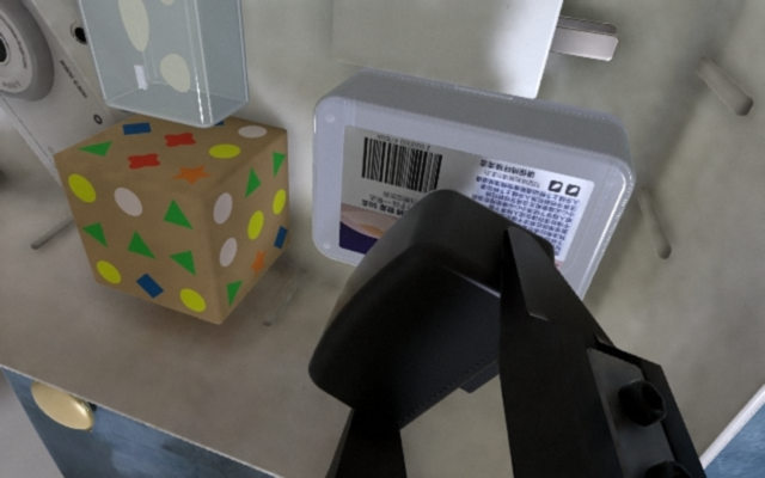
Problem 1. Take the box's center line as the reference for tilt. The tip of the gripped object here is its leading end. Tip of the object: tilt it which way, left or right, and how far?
5° to the right

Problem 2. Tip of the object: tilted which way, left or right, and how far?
5° to the left

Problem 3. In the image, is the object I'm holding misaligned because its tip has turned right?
No

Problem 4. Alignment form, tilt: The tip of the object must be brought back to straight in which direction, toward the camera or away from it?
The tip must be brought back 2° away from the camera.
